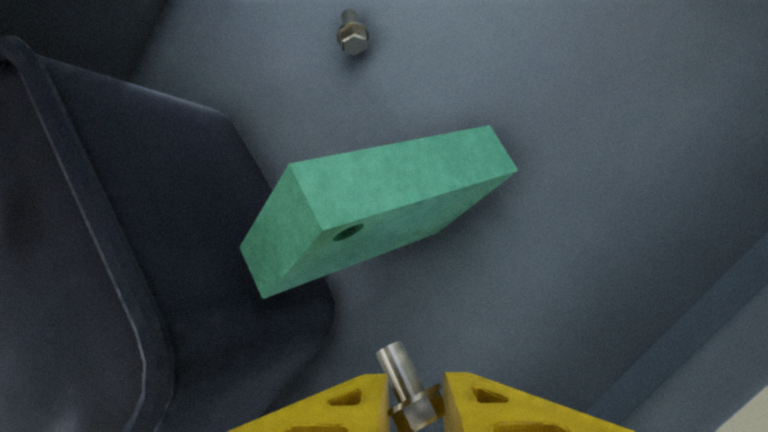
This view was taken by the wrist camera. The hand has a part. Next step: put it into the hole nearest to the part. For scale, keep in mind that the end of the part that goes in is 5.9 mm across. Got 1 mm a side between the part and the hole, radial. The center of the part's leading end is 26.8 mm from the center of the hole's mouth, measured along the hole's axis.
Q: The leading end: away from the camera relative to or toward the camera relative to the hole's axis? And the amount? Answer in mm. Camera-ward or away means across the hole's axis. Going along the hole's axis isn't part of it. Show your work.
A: Leading end at [388, 347], hole at [348, 232]
Gap along the axis ≈ 26.8 mm
Pushed straight in, it lands at [332, 237]
Its miss has a component of 3.3 px toward the camera
Scale that way ≈ 1.06 px/mm
Offset = 3.3 / 1.06 = 3.1 mm
=> toward, 3.1 mm

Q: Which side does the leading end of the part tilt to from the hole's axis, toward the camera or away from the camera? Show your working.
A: If it were straight, the part would be seen about 90° from end-on
It's seen about 83° from end-on
Its tail end leans 90 - 83 = 7° toward the camera, so its leading end points away from the camera
=> away

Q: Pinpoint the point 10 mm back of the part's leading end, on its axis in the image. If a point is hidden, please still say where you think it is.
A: [410, 392]

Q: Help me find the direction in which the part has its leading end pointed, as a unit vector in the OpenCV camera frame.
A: [-0.44, -0.82, 0.36]

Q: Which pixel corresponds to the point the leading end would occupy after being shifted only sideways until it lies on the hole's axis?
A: [403, 339]

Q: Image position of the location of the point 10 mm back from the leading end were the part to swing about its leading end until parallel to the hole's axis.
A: [410, 392]
